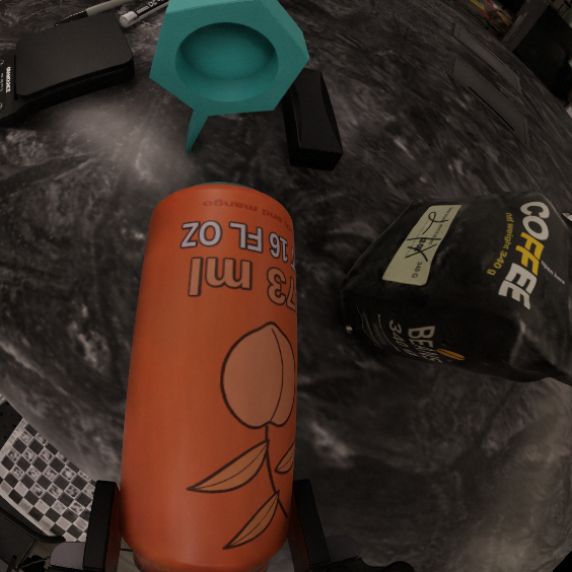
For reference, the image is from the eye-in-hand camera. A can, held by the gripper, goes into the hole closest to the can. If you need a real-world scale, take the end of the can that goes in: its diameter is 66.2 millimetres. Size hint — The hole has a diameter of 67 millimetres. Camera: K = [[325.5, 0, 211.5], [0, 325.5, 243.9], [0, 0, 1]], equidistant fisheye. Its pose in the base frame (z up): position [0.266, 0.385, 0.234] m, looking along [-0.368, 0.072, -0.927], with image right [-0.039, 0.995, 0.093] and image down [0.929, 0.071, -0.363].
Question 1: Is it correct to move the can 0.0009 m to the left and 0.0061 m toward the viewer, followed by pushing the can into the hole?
Not yet. Tilt the can's rear end 4° away from the viewer, pivoting on its leading end. Then make that move, and slide it straight in.

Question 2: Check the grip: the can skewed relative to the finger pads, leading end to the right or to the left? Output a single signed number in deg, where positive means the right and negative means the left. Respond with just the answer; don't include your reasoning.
4

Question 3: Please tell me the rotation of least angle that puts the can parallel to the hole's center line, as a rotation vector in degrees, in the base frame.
[0, 4, 1]

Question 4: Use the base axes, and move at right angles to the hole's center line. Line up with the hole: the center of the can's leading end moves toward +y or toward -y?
-y

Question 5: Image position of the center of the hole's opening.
(226, 65)

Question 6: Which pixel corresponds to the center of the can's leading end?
(222, 212)

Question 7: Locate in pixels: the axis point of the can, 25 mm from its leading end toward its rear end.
(219, 260)

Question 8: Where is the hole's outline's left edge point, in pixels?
(175, 64)

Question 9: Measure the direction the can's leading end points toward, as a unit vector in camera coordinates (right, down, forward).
[0.06, -0.90, 0.43]

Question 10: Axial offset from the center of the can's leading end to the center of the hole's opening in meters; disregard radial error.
0.1053 m

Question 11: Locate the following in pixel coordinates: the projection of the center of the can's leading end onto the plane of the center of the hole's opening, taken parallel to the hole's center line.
(227, 72)
